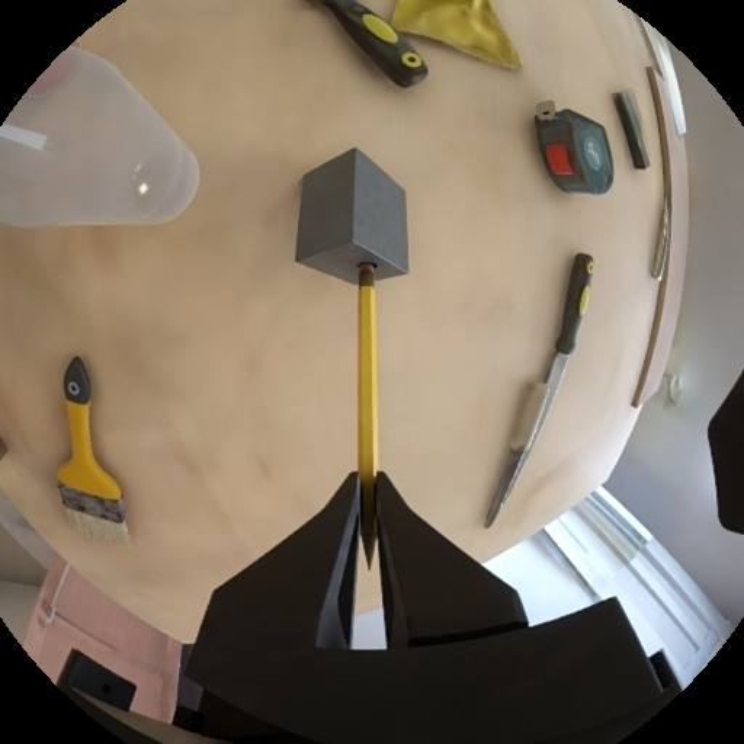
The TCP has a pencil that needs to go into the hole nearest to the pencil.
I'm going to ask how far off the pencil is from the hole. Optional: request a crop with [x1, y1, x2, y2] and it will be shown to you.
[300, 210, 450, 360]
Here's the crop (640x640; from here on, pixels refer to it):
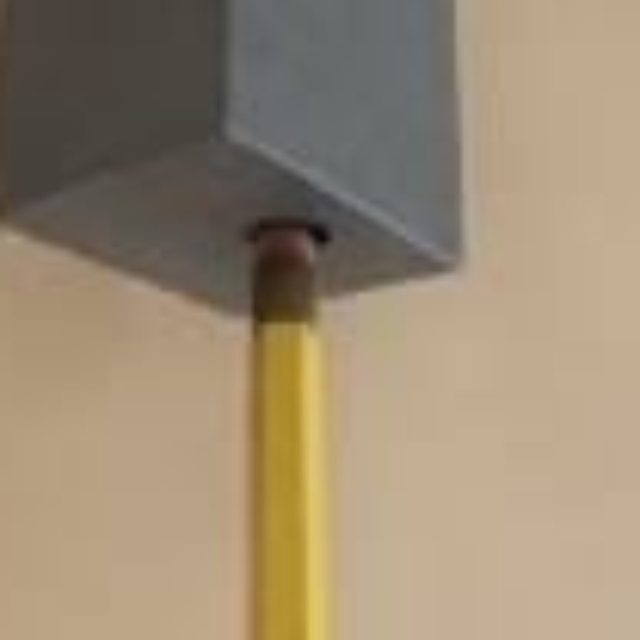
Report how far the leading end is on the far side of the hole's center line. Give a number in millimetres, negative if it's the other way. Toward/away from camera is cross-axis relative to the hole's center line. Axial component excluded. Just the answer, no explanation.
-0.9
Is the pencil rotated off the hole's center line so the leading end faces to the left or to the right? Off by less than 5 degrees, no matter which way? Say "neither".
neither
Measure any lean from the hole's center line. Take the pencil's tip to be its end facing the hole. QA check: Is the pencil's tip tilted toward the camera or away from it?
The tip is tilted 18° away from the camera.
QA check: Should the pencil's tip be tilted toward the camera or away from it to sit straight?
The tip should be tilted 18° toward the camera.
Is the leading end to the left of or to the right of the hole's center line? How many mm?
0.4 mm left
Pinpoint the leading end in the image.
(283, 242)
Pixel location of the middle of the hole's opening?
(287, 236)
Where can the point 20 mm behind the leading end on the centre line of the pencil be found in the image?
(284, 385)
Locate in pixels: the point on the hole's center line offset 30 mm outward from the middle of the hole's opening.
(285, 487)
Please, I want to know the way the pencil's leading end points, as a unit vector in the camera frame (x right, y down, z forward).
[-0.01, -0.94, 0.34]
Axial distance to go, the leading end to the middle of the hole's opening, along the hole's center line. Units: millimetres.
1.1 mm
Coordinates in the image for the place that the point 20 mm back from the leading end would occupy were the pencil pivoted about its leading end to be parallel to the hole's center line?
(282, 408)
